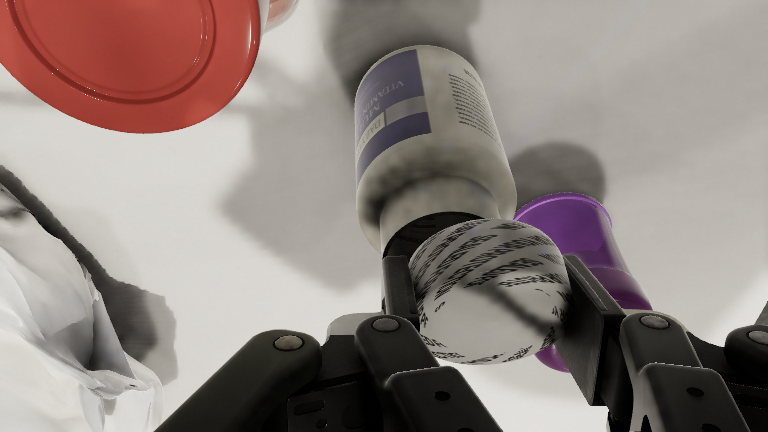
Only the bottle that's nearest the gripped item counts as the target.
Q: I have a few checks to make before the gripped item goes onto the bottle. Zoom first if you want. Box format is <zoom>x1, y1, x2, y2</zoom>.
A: <zoom>350, 62, 720, 432</zoom>
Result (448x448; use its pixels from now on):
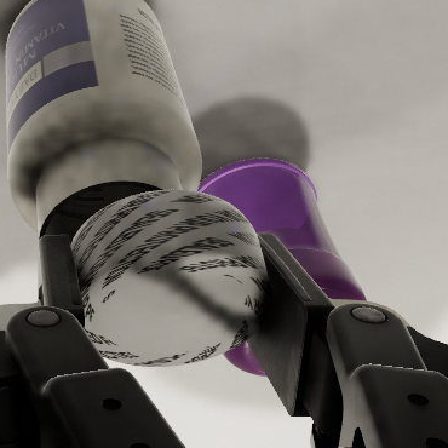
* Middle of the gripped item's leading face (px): (160, 251)
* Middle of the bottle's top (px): (115, 239)
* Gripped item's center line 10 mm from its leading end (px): (166, 290)
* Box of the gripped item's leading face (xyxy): [67, 187, 254, 305]
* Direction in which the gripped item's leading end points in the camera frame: [-0.03, -0.72, 0.69]
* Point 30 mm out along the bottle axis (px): (133, 350)
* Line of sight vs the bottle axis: 44.8°
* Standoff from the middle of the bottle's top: 6.5 mm
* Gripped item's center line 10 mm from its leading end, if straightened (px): (168, 286)
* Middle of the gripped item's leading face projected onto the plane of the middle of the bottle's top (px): (155, 230)
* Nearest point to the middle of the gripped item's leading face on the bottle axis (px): (119, 261)

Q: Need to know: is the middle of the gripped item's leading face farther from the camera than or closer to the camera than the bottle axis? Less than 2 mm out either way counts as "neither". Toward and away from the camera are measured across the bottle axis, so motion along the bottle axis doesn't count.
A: neither

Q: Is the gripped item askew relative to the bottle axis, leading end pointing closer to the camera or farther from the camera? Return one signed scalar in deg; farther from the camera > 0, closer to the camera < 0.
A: -5.6

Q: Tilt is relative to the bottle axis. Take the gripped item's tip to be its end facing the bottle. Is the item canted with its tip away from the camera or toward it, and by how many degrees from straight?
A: Tip toward the camera, 5.6°

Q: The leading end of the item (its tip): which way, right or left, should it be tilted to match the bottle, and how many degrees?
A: Left, 2.3°

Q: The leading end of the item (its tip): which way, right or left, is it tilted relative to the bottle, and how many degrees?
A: Right, 2.3°
